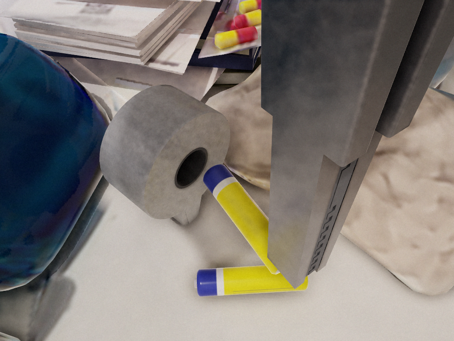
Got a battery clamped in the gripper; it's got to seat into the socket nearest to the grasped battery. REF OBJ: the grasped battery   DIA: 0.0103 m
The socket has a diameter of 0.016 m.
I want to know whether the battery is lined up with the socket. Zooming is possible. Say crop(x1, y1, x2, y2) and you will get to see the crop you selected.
crop(120, 110, 290, 280)
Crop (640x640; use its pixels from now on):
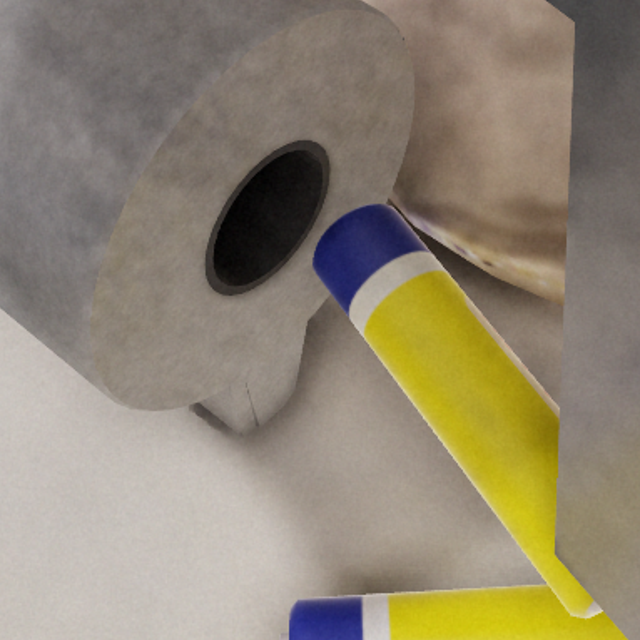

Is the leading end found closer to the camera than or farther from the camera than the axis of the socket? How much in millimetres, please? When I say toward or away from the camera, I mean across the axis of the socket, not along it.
1.9 mm farther

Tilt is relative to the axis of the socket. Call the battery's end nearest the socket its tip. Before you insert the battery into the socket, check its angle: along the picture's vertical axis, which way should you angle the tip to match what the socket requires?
Down

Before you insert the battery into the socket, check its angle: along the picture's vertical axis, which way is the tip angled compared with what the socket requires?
Up

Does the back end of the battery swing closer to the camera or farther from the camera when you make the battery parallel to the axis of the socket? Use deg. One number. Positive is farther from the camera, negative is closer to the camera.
+6

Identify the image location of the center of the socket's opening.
(270, 219)

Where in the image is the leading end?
(345, 228)

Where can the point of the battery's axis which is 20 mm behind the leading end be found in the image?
(459, 373)

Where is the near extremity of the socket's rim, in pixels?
(236, 197)

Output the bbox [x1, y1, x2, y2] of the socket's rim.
[213, 149, 323, 286]

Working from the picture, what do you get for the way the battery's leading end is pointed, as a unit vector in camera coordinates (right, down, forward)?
[-0.55, -0.68, 0.48]

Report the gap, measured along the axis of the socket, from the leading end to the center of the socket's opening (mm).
6.7

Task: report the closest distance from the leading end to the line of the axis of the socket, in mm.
4.0
